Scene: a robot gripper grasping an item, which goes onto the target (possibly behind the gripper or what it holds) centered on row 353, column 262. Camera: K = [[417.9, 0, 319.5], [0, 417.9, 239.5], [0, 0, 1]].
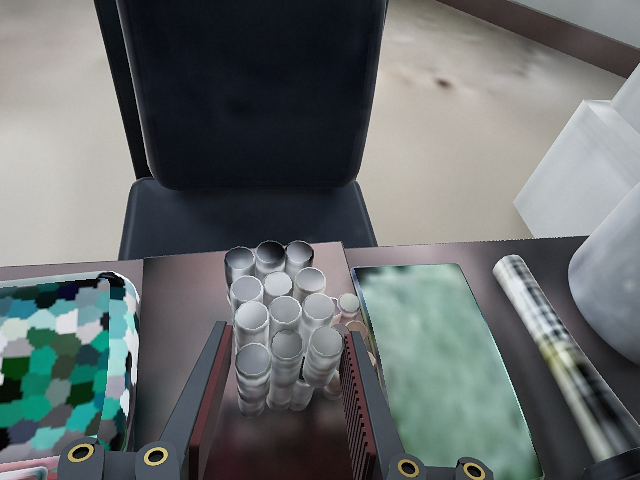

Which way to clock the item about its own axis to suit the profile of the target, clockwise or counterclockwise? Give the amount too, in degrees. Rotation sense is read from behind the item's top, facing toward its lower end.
clockwise, 1°
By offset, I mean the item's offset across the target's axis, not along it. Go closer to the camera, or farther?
Farther.
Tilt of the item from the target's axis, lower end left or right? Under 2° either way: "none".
none
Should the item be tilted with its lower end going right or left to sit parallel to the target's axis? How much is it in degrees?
left, 1°
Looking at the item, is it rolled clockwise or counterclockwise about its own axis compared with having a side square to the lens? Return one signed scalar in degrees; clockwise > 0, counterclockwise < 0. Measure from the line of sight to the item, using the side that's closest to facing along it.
-14
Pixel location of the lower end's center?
(278, 334)
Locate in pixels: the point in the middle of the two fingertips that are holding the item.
(287, 347)
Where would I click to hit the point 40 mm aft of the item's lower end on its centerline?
(281, 298)
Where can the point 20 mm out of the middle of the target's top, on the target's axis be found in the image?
(263, 339)
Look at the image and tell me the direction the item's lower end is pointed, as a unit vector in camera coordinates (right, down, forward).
[-0.12, 0.62, 0.77]
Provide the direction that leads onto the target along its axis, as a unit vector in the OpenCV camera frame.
[-0.14, 0.63, 0.77]
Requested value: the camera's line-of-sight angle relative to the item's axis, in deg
26°
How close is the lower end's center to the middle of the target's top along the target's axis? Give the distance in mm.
48.2 mm
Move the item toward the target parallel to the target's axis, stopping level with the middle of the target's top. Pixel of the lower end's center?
(273, 368)
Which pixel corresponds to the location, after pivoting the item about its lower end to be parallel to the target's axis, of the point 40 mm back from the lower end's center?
(283, 297)
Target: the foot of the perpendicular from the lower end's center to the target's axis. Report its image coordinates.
(264, 318)
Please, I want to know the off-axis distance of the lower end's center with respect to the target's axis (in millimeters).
12.8 mm
